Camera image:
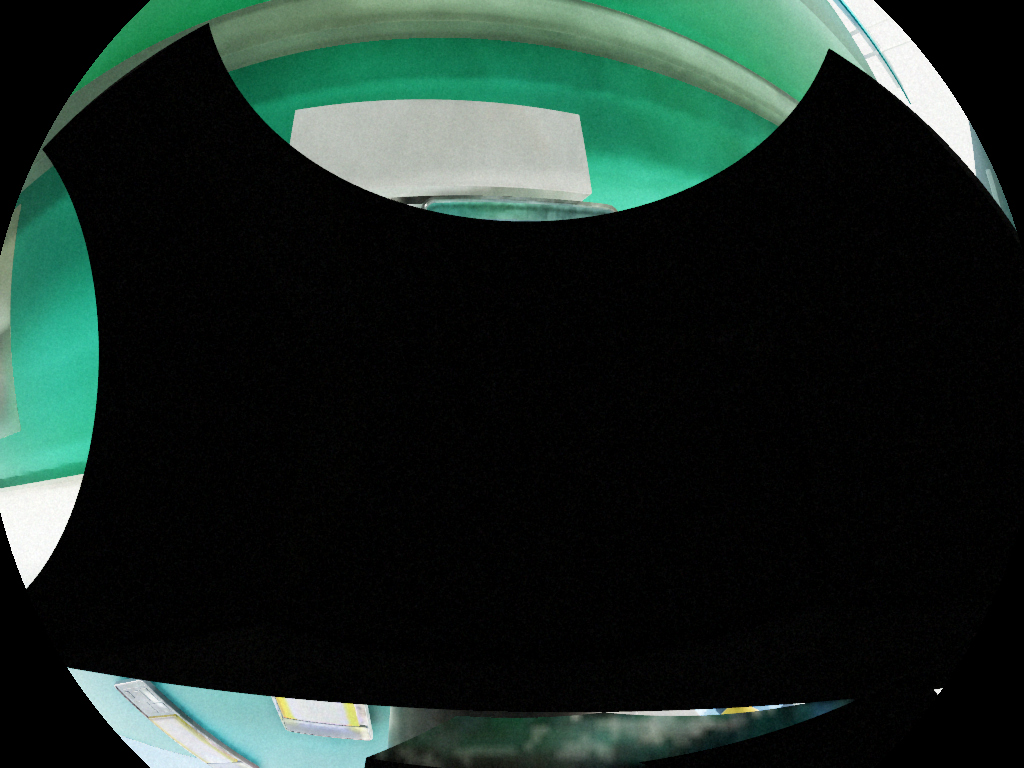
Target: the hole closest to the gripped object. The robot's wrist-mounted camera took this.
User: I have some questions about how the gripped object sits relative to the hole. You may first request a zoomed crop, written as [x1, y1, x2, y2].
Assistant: [250, 30, 760, 540]
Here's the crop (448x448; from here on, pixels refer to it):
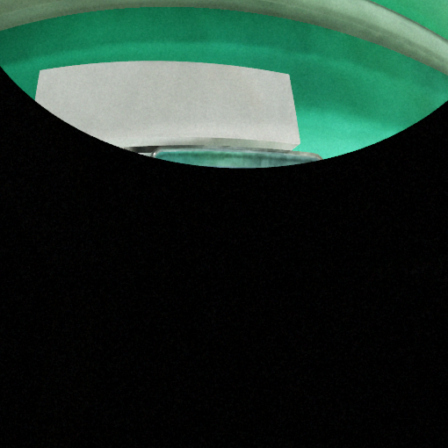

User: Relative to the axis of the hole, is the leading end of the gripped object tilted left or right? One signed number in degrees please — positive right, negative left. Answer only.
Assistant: 6

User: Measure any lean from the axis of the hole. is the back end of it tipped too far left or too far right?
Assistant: left

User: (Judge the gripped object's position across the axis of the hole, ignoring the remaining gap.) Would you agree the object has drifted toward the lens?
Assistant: Yes

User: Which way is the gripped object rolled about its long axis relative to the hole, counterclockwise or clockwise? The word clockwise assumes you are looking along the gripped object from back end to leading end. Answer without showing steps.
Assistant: counterclockwise

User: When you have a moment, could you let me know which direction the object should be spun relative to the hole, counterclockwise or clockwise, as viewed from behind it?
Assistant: Clockwise

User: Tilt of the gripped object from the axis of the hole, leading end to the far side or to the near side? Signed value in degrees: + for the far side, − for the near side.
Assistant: -1

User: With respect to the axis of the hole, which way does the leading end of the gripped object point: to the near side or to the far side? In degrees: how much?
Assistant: 1 degree to the near side

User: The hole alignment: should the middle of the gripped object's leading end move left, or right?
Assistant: left

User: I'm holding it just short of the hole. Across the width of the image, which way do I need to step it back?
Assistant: To the left.
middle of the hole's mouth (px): (169, 148)
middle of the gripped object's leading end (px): (238, 148)
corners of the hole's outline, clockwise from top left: (84, 150), (252, 147), (246, 153), (86, 157)
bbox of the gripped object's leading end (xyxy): [154, 145, 321, 158]
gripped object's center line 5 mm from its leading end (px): (238, 158)
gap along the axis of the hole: 5.4 mm
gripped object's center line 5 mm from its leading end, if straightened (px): (239, 158)
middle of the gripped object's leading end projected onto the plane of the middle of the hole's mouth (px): (237, 138)
